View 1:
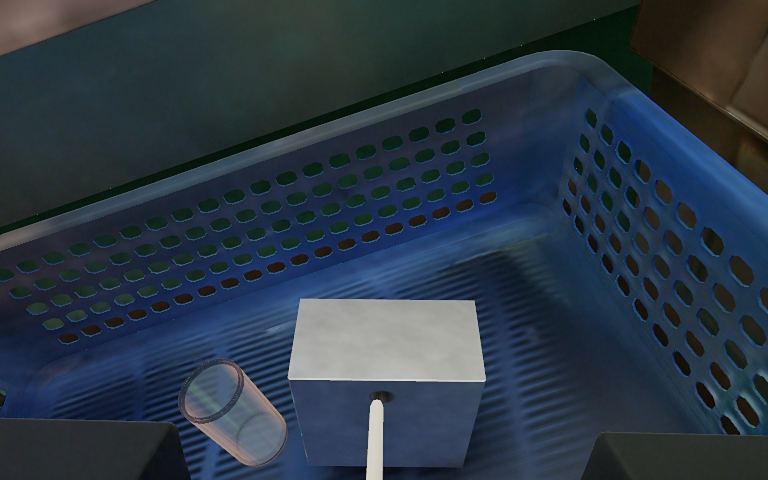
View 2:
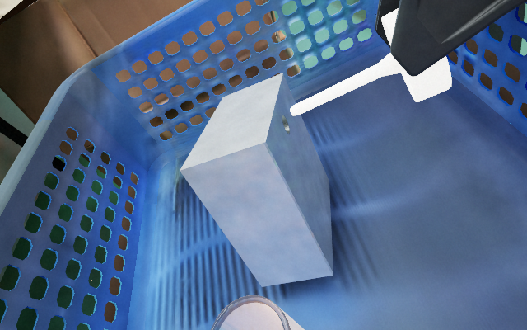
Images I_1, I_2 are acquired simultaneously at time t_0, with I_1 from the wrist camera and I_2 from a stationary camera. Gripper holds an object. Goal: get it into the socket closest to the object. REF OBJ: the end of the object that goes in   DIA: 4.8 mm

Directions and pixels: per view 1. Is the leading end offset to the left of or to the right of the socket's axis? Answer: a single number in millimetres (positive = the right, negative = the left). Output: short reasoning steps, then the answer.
Leading end at (376, 402), socket at (382, 396)
Gap along the axis ≈ 5.1 mm
Pushed straight in, it lands at (377, 389)
Its miss has a component of 5.1 px to the left
Scale that way ≈ 2.76 px/mm
Offset = 5.1 / 2.76 = 1.8 mm
=> -1.8

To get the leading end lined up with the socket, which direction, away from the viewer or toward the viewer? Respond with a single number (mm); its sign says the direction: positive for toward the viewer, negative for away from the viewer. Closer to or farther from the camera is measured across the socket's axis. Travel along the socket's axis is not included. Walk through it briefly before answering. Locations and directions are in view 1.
View 1: leading end at (376, 402), socket at (382, 396)
View 2: leading end at (291, 112), socket at (285, 124)
Let g be the gap along the axis, d the offset away from view 1's camera, and s the offset to the right in view 1
s ≈ -1.9 mm
In view 1 it looks 1.9 mm out along the axis: 0.88 g + 0.48 d = 1.9
In view 2 it looks -4.1 mm across the axis (down is positive): 0.91 d - 0.41 s = -4.1
Solving: g = 5.1 mm, d = -5.4 mm
=> -5.4

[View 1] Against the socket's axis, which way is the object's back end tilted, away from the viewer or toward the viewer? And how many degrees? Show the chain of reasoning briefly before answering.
Leading end at (376, 402)
20 mm back along its center line: (375, 455)
If it were straight, that would be at (375, 459)
The difference has a component of 2.9 px toward the viewer
At about 1.3 px/mm, that's 2.9 / 1.3 = 2.2 mm
Its back end leans asin(2.2 / 20) = 6° that way, so its leading end points away from the viewer
=> 6 degrees toward
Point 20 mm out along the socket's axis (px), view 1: (381, 450)
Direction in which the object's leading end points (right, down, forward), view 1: [0.02, -0.62, 0.79]
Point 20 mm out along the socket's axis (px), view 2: (329, 109)
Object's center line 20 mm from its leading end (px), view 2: (335, 91)
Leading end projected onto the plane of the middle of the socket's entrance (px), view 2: (280, 116)
